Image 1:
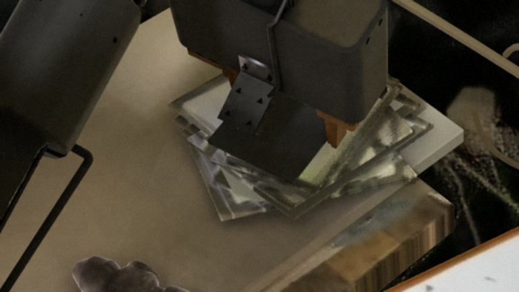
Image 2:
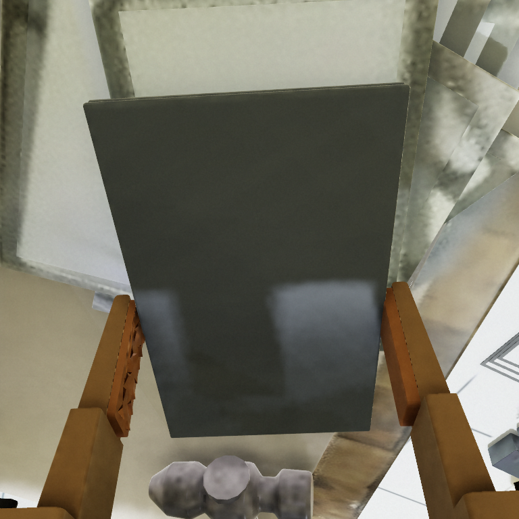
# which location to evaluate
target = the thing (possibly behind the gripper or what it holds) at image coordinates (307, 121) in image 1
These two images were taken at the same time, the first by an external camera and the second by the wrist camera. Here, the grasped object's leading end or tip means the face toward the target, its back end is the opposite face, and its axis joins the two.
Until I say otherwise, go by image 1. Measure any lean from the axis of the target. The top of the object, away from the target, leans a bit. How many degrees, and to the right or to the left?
5.1° to the right
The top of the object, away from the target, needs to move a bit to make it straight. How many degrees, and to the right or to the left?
5.1° to the left
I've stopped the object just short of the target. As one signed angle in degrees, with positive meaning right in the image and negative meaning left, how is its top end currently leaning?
5.1°
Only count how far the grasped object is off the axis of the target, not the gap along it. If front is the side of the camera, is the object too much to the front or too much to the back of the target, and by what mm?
Too much to the front, 12.7 mm.
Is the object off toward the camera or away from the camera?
toward the camera
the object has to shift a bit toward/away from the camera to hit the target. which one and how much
away, 12.7 mm
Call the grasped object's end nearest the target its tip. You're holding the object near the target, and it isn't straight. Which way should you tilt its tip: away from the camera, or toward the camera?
toward
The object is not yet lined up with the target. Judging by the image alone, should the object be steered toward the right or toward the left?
Toward the right
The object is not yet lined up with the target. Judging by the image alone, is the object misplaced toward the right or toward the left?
Toward the left
